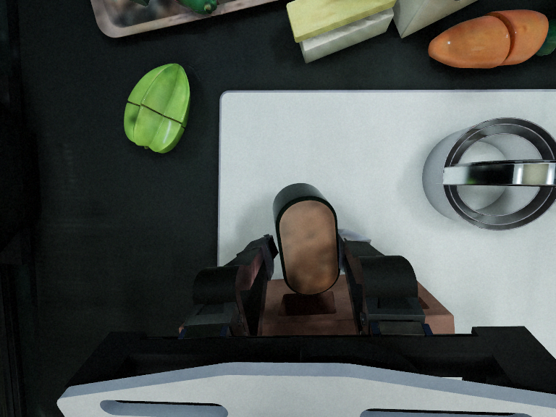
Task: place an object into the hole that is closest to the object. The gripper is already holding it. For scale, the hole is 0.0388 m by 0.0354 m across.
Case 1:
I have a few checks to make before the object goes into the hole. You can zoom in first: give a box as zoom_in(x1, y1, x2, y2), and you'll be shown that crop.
zoom_in(190, 120, 390, 320)
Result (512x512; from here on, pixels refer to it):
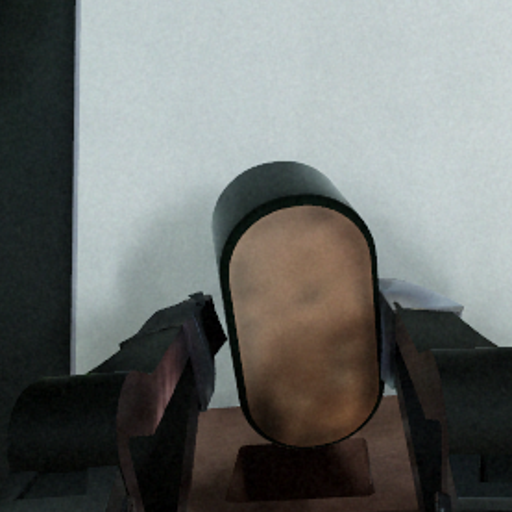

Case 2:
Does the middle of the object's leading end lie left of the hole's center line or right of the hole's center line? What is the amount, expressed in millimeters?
right, 3.7 mm

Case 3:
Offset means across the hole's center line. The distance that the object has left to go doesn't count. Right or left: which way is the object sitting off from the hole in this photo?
right

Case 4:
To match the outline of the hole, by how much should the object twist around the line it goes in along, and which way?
Clockwise, 11°.

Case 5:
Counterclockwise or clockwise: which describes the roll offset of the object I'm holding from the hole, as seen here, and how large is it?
Counterclockwise, 11°.

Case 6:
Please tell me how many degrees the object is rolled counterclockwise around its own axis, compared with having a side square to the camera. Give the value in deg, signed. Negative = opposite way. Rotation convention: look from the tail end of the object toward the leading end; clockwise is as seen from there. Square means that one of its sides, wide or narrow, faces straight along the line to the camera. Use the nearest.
7

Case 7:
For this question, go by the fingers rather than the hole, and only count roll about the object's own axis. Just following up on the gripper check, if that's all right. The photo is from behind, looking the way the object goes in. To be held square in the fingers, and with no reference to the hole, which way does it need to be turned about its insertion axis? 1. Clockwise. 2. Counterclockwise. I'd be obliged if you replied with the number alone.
1

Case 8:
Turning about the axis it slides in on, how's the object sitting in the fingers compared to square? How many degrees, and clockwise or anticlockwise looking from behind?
11 degrees anticlockwise

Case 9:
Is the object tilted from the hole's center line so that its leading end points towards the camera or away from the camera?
away

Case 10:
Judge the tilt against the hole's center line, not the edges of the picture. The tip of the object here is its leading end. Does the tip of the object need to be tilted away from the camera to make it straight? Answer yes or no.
no

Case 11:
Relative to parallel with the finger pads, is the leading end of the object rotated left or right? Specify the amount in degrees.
0 deg

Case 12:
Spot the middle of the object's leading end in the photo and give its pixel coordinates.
(307, 411)

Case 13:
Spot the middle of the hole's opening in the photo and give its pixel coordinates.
(300, 467)

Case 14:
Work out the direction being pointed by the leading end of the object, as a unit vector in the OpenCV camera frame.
[0.14, 0.93, 0.35]

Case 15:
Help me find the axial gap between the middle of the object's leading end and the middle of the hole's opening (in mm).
16.0 mm

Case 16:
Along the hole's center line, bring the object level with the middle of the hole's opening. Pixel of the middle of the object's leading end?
(313, 466)

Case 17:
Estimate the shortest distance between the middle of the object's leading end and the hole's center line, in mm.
3.7 mm
